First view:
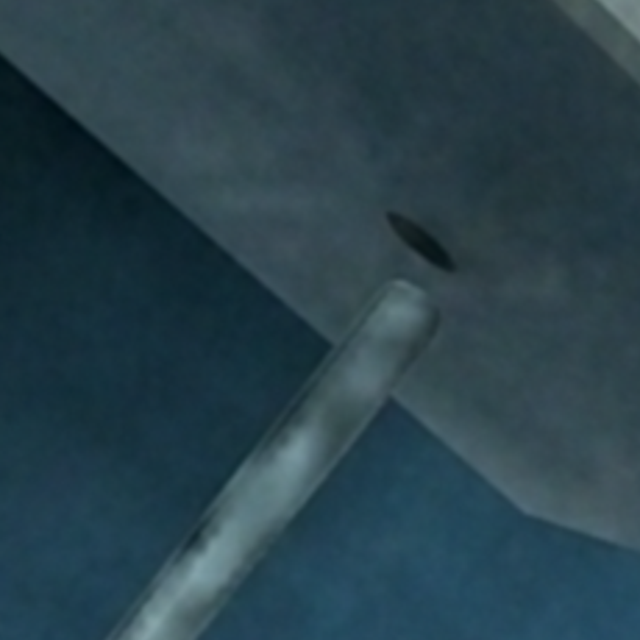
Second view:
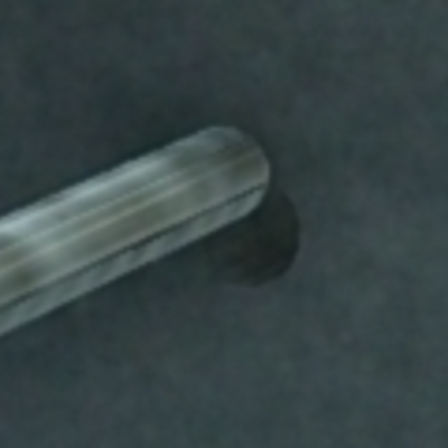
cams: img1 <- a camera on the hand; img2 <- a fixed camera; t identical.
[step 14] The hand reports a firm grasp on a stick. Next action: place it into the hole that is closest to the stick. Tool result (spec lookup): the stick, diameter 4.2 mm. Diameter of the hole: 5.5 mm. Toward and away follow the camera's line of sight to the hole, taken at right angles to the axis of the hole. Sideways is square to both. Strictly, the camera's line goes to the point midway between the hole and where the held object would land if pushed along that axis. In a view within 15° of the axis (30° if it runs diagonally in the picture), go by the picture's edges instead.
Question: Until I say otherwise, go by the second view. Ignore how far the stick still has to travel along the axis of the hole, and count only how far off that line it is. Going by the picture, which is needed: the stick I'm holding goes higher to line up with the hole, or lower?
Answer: lower

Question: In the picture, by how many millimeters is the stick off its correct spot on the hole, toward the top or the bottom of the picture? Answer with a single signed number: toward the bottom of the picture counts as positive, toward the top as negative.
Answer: -3 mm

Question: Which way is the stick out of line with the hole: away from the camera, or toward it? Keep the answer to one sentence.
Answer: It is out of line toward the camera.

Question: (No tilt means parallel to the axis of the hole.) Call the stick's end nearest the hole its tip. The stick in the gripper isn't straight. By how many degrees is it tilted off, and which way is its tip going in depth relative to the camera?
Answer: 2.0°, tip away from the camera

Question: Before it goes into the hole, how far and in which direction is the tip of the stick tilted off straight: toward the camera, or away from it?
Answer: 2.0° away from the camera
